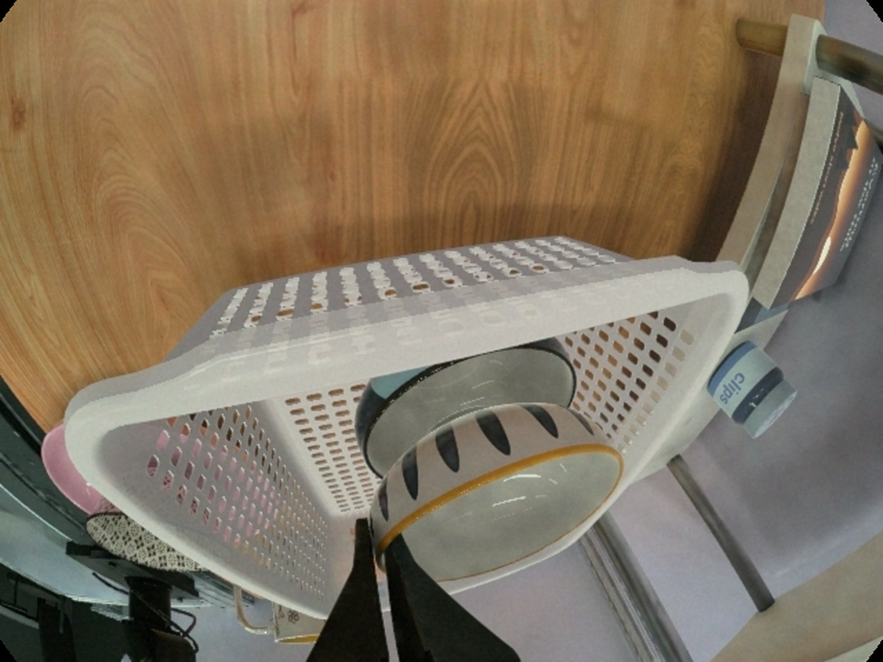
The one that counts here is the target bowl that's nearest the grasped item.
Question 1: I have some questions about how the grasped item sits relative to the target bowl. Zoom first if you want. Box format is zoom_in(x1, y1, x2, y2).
zoom_in(160, 202, 620, 662)
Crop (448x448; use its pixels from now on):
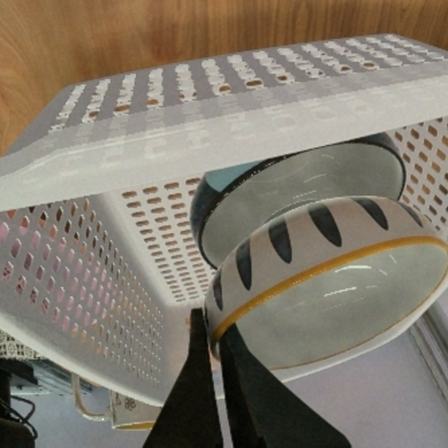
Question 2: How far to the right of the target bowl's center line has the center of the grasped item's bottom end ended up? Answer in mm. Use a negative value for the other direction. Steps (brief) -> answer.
Leading end at (300, 232), target bowl at (309, 223)
Gap along the axis ≈ 3.2 mm
Pushed straight in, it lands at (298, 228)
Its miss has a component of 11.8 px left
Scale that way ≈ 1.95 px/mm
Offset = 11.8 / 1.95 = 6.1 mm
Answer: -6.1
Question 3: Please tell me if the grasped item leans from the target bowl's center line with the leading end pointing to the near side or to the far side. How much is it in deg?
4° to the far side
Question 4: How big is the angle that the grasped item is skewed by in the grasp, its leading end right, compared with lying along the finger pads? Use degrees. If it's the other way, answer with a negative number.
-4
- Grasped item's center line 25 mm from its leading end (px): (318, 272)
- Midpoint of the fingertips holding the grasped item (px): (210, 327)
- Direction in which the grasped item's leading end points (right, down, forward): [-0.28, -0.56, 0.78]
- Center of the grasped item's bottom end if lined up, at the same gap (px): (311, 228)
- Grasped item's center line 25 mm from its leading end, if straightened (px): (319, 274)
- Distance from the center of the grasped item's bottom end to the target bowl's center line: 6.1 mm
